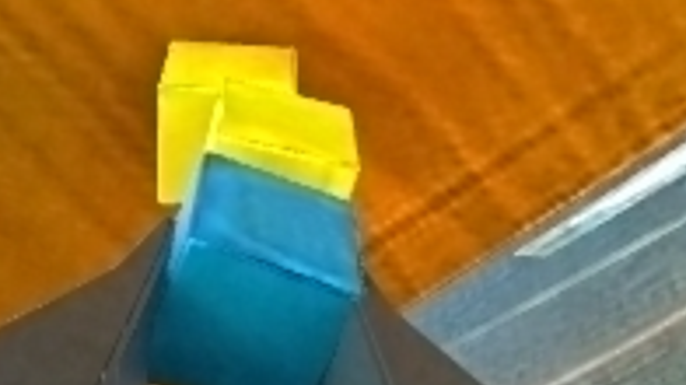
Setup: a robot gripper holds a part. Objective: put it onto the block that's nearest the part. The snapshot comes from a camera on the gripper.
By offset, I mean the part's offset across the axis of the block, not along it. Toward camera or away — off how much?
3.0 mm toward the camera.

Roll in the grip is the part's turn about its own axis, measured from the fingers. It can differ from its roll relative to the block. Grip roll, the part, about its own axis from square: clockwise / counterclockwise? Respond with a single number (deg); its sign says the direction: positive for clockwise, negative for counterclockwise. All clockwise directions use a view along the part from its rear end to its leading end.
12

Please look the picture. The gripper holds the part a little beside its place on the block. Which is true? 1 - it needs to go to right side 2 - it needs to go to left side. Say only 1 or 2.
1

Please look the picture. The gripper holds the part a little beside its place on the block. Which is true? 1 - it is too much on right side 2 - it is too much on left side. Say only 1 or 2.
2

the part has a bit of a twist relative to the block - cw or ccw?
cw

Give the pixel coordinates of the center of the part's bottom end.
[252, 242]

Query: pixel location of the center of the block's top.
[266, 220]

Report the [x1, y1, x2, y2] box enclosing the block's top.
[178, 132, 362, 301]

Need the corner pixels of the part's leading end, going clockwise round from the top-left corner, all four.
[205, 146], [359, 202], [294, 329], [151, 280]

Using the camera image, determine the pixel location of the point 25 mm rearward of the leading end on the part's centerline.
[245, 323]

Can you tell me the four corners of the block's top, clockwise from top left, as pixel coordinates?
[210, 132], [362, 166], [318, 301], [178, 270]

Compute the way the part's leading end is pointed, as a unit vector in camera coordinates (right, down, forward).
[0.07, -0.54, 0.84]

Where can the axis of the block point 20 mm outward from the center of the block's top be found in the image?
[263, 275]

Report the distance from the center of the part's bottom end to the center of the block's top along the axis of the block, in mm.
14.0 mm

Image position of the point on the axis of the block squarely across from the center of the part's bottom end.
[264, 257]

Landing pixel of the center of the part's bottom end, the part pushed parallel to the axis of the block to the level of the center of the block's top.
[254, 206]
